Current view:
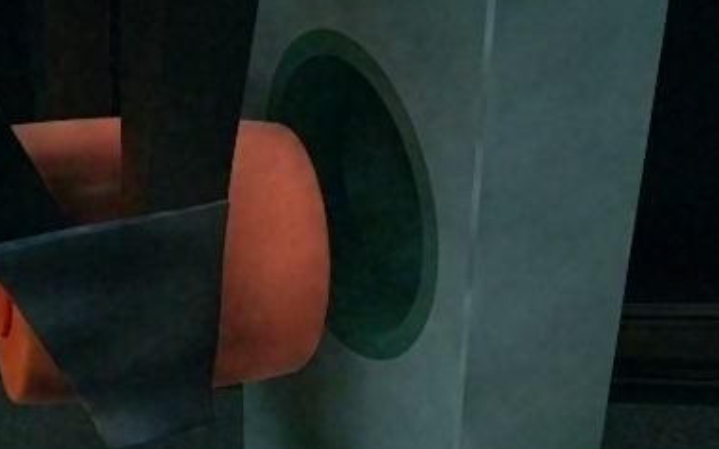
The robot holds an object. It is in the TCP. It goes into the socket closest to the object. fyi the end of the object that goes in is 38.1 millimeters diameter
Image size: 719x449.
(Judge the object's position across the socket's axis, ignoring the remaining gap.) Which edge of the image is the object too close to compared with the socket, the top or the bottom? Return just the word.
bottom
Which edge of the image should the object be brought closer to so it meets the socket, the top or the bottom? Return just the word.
top
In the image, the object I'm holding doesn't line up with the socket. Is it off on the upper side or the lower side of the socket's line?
lower
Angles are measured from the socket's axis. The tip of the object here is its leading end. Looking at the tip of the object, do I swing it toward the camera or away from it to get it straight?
Away
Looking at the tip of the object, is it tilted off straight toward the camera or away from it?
Toward
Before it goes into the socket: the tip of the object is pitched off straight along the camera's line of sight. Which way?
Toward the lens
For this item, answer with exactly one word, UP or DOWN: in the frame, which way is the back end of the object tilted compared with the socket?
UP
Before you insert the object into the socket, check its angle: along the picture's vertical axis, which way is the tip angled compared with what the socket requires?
Down
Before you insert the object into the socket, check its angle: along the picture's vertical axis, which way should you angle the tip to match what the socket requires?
Up
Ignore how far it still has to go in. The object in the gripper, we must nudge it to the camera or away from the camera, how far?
To the camera, 5.9 mm.
